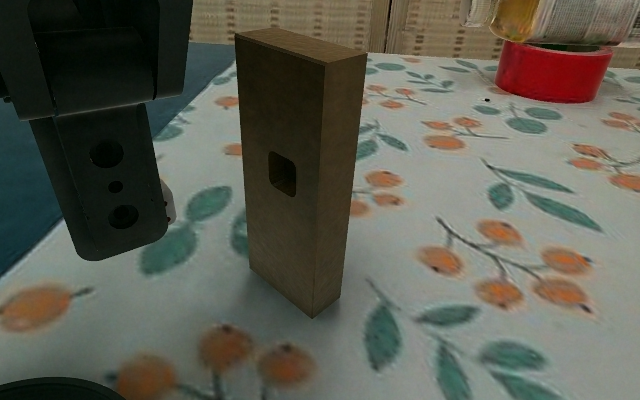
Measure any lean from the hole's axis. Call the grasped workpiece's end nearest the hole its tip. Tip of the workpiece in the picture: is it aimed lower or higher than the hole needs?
lower

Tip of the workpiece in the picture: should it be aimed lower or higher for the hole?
higher

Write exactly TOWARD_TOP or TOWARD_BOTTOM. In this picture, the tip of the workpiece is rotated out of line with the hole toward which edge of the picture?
TOWARD_BOTTOM

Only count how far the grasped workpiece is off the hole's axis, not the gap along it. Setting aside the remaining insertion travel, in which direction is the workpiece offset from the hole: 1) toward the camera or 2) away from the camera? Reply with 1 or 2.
2

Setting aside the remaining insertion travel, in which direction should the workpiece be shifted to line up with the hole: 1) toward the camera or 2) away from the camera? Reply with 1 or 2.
1

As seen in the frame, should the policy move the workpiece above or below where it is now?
Below

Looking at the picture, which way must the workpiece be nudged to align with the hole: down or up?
Down

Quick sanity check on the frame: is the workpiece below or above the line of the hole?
Above

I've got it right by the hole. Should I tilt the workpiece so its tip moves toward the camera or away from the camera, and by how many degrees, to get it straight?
Tip away from the camera, 8°

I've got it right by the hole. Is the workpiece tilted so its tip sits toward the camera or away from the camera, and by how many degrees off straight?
Tip toward the camera, 8°
